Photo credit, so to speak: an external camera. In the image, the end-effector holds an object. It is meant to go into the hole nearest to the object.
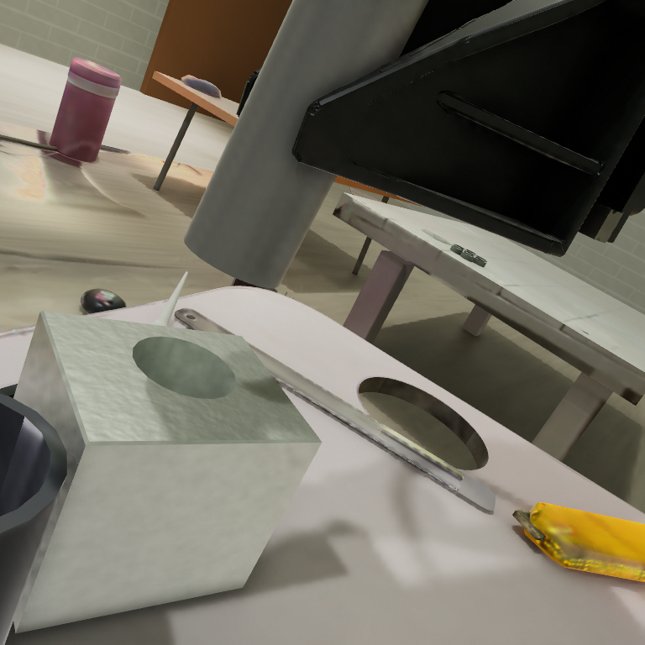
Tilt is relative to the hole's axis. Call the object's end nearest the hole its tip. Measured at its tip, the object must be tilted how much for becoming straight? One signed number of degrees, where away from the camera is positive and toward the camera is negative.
+3°
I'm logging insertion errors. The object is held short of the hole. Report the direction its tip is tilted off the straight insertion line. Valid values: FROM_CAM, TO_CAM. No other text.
TO_CAM
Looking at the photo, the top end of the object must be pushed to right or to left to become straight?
left
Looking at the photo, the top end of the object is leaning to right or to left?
right
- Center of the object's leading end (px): (232, 261)
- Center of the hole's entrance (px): (186, 366)
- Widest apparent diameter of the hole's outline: 109 px
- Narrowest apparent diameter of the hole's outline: 52 px
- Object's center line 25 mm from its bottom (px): (276, 172)
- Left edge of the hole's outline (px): (134, 345)
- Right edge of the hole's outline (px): (236, 385)
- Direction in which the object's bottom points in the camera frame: [-0.47, 0.84, 0.27]
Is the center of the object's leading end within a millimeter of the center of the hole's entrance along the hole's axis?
No
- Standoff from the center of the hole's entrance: 33 mm
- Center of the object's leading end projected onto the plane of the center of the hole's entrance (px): (188, 366)
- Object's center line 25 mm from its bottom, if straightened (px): (271, 170)
